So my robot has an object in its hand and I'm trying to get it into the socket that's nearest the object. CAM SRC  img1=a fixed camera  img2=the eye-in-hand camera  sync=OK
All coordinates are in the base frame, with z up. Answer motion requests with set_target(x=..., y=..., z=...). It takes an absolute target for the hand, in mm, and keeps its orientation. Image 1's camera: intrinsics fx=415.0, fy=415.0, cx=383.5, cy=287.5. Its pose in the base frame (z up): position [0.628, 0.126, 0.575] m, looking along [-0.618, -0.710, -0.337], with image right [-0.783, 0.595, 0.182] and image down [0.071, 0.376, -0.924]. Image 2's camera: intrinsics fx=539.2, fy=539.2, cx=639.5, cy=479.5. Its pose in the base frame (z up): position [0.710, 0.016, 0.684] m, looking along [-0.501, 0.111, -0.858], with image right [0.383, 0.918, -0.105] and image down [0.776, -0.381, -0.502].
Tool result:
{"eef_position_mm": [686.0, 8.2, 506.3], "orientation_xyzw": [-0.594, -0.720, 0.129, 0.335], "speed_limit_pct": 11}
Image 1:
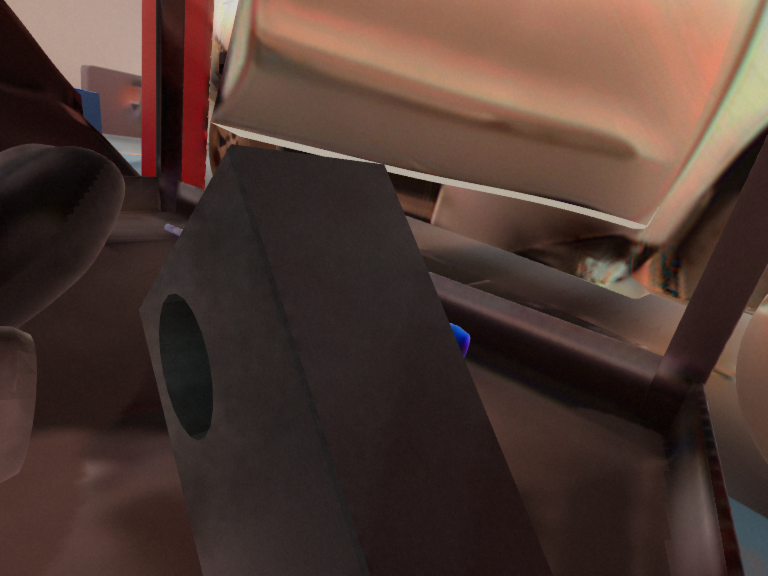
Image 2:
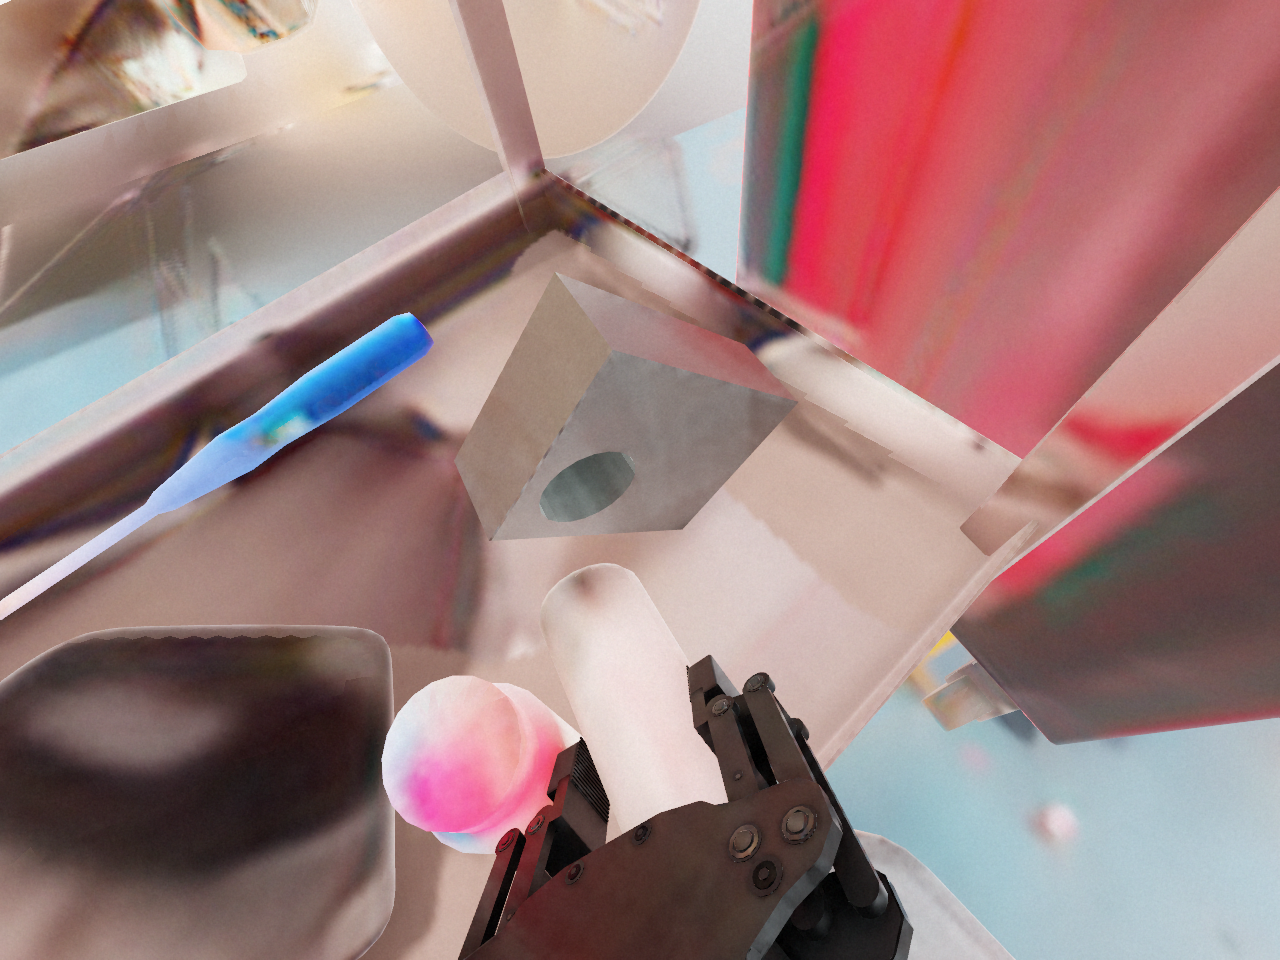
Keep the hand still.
set_target(x=686.0, y=8.2, z=506.3)
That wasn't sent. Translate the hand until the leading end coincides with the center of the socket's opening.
set_target(x=650.5, y=24.3, z=519.2)
